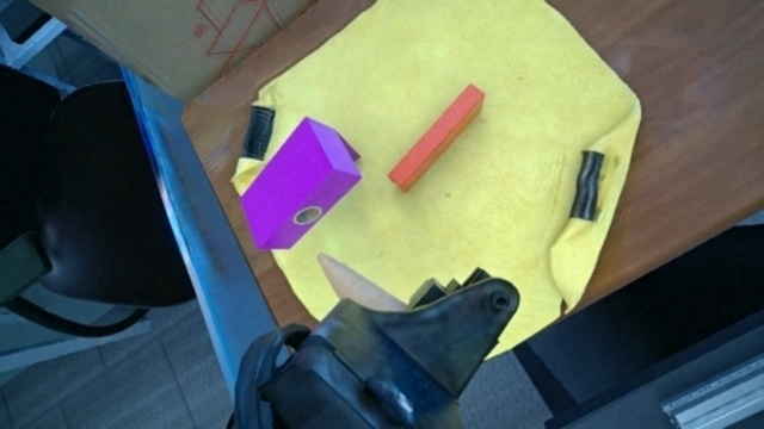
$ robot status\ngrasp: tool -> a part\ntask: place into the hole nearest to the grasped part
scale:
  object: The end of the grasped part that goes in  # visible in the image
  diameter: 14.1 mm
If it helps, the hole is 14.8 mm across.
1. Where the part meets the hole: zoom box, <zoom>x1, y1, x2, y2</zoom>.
<zoom>230, 160, 430, 360</zoom>
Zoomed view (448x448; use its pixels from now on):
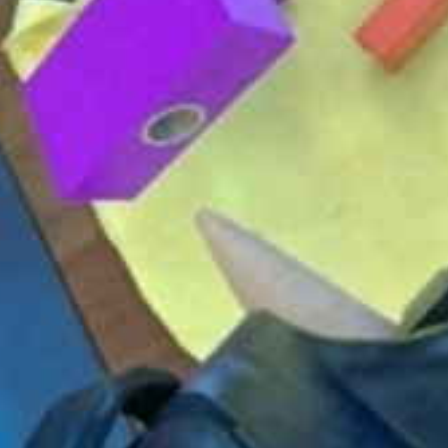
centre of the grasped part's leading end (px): [198, 212]
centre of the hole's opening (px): [174, 125]
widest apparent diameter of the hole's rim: 56 px
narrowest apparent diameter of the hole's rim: 27 px
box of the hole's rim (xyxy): [147, 108, 200, 141]
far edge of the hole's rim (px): [179, 137]
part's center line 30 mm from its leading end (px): [279, 297]
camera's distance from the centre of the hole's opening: 19.2 cm
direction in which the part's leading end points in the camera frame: [-0.70, -0.63, 0.33]
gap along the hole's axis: 28 mm
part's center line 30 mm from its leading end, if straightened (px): [246, 321]
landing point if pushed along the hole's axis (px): [160, 124]
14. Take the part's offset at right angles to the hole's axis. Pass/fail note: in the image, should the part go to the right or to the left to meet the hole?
To the right
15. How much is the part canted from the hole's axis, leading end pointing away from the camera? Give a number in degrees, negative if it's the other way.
1
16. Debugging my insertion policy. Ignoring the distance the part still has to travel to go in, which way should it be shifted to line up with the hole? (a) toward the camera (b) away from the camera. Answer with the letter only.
b
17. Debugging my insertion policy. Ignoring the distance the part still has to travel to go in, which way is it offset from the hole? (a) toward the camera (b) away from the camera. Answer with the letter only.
a
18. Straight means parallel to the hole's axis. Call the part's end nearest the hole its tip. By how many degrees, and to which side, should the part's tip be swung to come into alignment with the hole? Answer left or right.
18 degrees, right
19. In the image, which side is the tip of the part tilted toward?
Left
